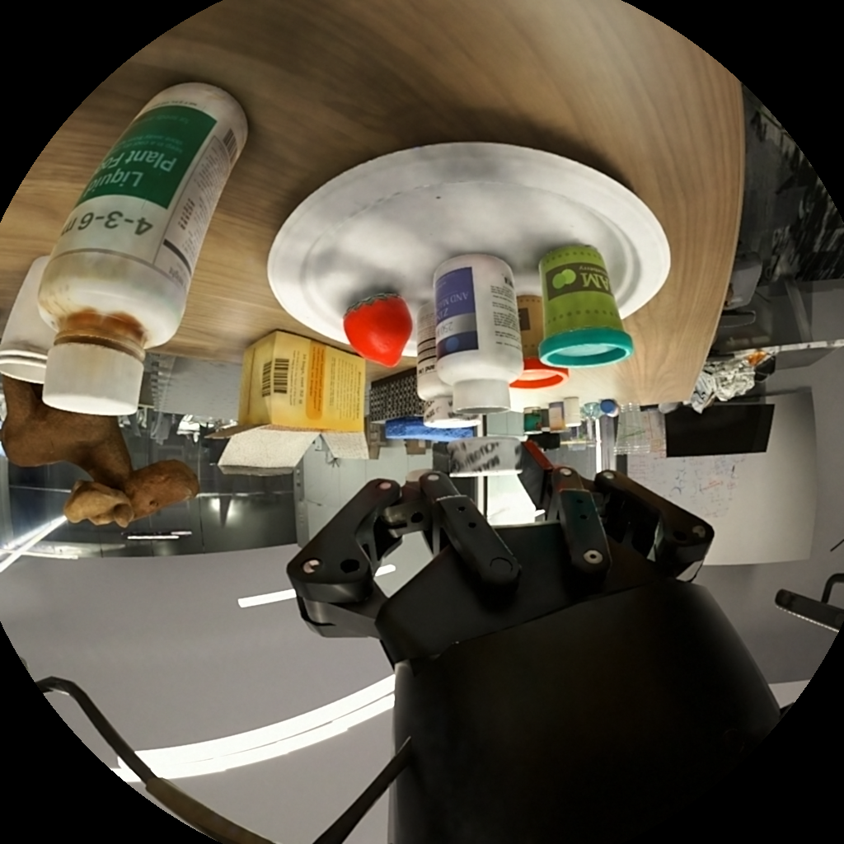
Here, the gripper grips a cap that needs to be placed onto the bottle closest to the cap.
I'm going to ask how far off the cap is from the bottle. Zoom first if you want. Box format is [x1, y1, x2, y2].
[420, 370, 550, 500]
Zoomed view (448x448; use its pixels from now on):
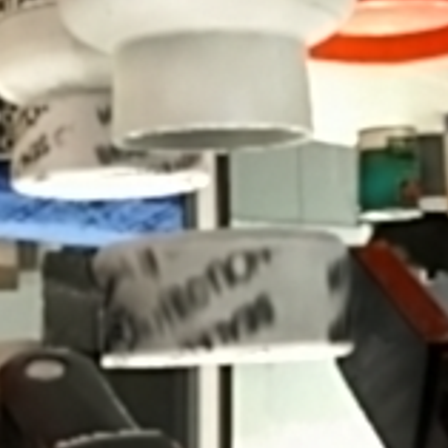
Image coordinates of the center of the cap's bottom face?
[220, 243]
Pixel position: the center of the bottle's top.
[213, 140]
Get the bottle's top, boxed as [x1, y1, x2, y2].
[113, 125, 315, 152]
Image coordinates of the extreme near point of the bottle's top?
[213, 126]
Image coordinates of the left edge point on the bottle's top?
[111, 144]
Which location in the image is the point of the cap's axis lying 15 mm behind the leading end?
[224, 342]
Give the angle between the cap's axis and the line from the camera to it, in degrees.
83°
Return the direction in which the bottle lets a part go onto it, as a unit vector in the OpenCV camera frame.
[-0.01, -1.00, 0.10]
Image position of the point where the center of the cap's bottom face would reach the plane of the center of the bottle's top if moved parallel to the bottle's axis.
[216, 141]
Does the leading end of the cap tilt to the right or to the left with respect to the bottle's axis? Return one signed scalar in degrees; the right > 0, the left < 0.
-1
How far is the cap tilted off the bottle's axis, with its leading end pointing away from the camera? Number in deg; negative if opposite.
5
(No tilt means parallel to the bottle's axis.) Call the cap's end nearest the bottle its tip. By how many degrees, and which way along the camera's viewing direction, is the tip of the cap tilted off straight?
5° away from the camera
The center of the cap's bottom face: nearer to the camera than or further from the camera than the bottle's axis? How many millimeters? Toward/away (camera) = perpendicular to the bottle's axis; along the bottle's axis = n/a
Hard to tell from this view: probably between 3.0 mm nearer and 12.0 mm further. I'd look again from closer, or from another side.
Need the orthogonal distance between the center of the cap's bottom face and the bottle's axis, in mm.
1.9 mm
